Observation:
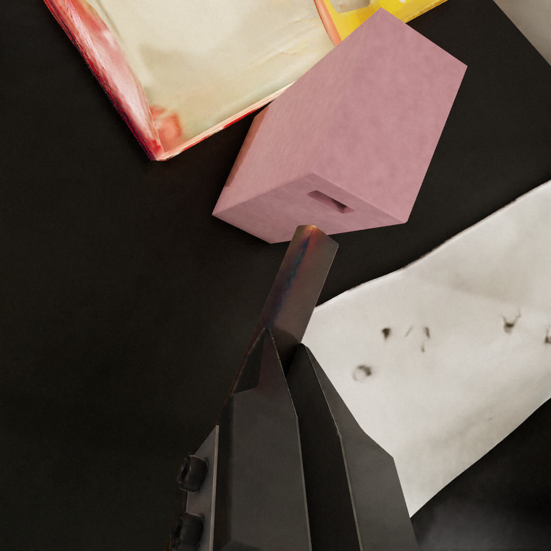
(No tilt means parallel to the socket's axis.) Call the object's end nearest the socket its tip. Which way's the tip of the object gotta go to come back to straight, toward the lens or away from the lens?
Toward
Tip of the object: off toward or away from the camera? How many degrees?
Away, 7°
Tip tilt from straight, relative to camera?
7° away from the camera.
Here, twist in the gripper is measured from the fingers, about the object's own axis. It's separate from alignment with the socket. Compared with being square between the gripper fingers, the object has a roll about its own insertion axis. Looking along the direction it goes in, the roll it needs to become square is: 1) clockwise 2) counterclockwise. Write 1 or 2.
2
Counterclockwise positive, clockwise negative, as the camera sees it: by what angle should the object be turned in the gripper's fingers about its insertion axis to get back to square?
18°
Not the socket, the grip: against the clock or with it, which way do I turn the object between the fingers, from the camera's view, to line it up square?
against
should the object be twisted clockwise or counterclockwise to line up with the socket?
counterclockwise
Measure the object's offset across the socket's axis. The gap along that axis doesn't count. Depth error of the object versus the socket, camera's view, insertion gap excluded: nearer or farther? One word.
farther
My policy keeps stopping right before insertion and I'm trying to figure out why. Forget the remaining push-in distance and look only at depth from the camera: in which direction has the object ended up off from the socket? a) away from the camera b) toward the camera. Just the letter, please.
a
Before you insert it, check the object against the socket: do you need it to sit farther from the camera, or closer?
Closer
